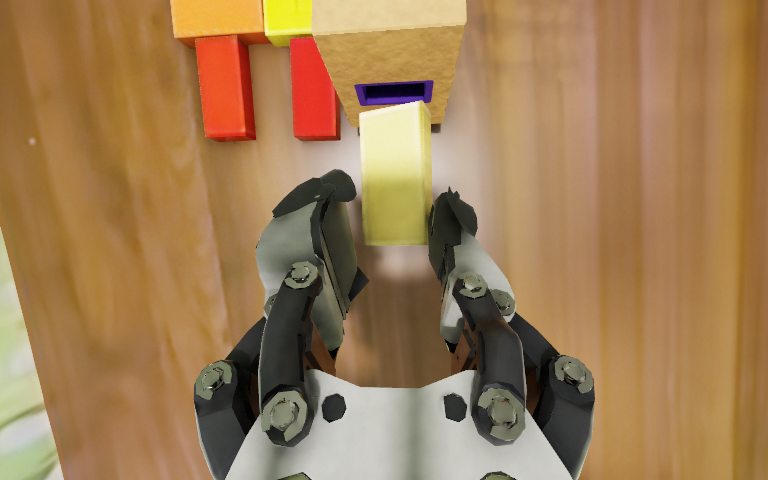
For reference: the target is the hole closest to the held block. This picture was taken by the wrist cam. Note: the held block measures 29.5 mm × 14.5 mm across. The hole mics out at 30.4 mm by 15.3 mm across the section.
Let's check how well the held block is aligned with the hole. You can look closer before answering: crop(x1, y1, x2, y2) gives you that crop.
crop(220, 0, 540, 320)
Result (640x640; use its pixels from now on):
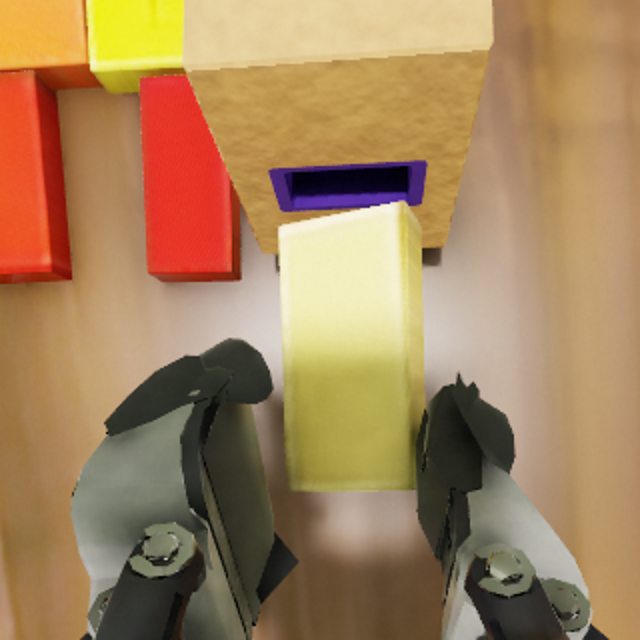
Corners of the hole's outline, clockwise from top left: [283, 172], [412, 165], [408, 202], [292, 207]
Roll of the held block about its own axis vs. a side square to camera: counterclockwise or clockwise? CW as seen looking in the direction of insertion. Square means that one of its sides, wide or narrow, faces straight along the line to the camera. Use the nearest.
Counterclockwise
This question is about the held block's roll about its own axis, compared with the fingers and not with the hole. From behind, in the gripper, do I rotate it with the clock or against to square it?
with
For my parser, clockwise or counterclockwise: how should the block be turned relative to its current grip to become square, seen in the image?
clockwise
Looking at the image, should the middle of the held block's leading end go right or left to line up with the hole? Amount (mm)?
Left, 0.3 mm
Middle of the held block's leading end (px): [350, 224]
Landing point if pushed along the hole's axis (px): [349, 156]
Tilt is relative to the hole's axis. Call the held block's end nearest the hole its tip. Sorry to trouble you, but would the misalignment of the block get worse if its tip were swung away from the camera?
No
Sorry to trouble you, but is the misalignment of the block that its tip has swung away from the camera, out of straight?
No
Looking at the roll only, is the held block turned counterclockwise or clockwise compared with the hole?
Counterclockwise
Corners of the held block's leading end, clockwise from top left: [276, 224], [406, 198], [422, 224], [303, 246]
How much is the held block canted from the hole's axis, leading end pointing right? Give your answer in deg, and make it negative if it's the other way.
-1
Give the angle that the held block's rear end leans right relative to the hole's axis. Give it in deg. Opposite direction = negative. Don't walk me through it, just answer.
1
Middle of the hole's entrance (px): [348, 188]
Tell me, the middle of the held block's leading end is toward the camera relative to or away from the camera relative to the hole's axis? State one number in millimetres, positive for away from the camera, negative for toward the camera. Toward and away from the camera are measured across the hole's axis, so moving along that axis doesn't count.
-12.4
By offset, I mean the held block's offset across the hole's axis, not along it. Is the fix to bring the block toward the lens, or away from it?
Away from the lens, 12.4 mm.
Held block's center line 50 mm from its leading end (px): [355, 446]
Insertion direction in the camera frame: [0.00, -1.00, 0.08]
